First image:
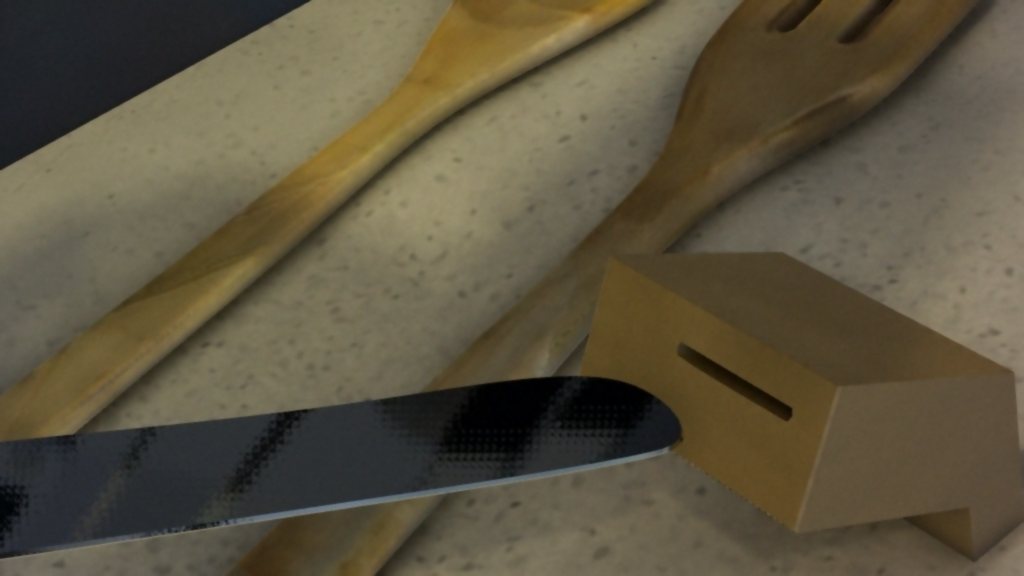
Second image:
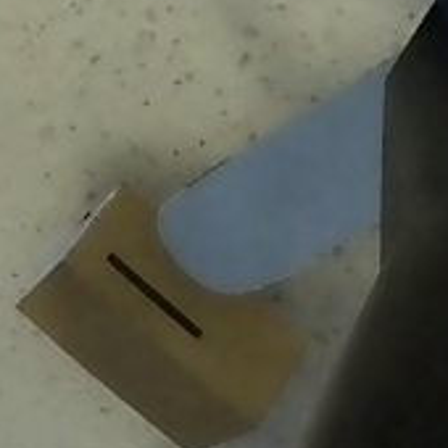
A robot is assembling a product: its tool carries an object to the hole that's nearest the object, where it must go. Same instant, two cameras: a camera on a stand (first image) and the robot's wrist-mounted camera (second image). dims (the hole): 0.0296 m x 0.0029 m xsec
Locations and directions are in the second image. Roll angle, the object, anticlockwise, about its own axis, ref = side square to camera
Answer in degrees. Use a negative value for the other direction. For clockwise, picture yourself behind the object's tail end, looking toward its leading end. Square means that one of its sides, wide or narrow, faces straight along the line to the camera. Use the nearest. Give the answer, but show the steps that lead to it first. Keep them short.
Across its leading end, its midline runs from (161, 245) to (199, 286)
Square to the camera, that would run from (165, 242) to (195, 289)
So it's rolled about 14° anticlockwise
Answer: +14

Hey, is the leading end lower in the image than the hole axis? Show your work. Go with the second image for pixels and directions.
Leading end at (180, 266), hole at (155, 296)
Gap along the axis ≈ 16.9 mm
Pushed straight in, it lands at (156, 284)
Its miss has a component of 12.0 px toward the top of the picture
Scale that way ≈ 3.85 px/mm
Offset = 12.0 / 3.85 = 3.1 mm
Answer: no

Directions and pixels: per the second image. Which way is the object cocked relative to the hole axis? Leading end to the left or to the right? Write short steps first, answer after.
Leading end at (180, 266)
50 mm back along its center line: (292, 193)
If it were straight, that would be at (267, 200)
The difference has a component of 23.3 px to the right
At about 4.85 px/mm, that's 23.3 / 4.85 = 4.8 mm
Its tail end leans asin(4.8 / 50) = 6° that way, so its leading end points to the left
Answer: left

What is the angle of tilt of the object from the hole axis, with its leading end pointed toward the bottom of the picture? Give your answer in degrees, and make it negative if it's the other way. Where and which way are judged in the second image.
+5

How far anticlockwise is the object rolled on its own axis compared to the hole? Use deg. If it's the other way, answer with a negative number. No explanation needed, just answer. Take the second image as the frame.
-4
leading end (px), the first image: (665, 405)
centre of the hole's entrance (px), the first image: (732, 381)
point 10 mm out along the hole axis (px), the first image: (692, 384)
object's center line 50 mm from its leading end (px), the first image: (416, 447)
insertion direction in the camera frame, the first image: [0.76, -0.02, 0.65]
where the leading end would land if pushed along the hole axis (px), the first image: (734, 399)

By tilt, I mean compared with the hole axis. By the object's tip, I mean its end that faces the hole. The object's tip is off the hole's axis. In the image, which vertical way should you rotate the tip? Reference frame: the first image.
Down
